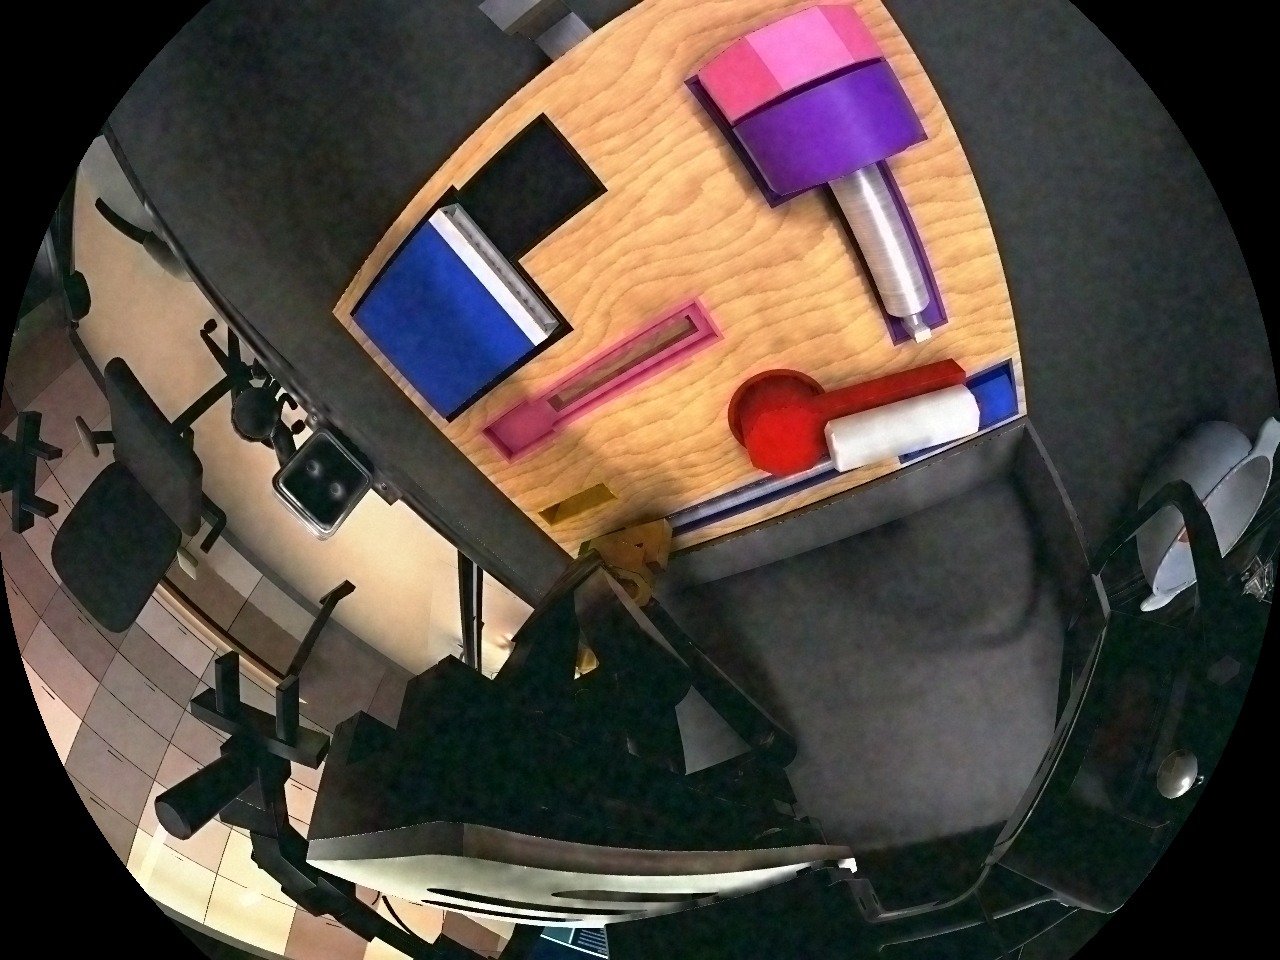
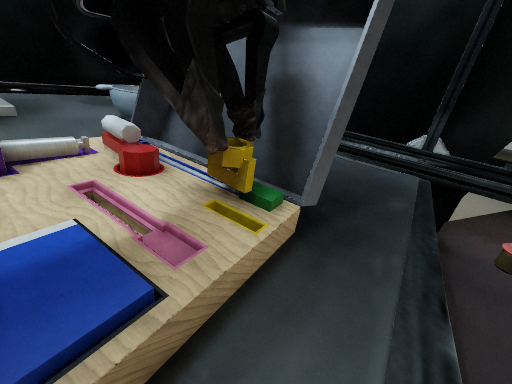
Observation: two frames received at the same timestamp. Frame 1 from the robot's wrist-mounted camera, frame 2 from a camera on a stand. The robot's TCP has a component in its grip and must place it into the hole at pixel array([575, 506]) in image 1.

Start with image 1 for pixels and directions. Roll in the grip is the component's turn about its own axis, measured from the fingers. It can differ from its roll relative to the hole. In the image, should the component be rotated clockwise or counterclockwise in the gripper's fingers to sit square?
counterclockwise
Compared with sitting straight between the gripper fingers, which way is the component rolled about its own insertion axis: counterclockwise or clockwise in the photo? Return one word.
clockwise
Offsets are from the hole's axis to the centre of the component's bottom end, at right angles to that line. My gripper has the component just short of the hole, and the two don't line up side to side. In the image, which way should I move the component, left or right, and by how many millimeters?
Left, 25.7 mm
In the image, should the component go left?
Yes
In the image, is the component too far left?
No
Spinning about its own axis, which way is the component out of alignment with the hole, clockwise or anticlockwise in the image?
It's out clockwise.
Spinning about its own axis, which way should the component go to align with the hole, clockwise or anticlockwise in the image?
It should go anticlockwise.
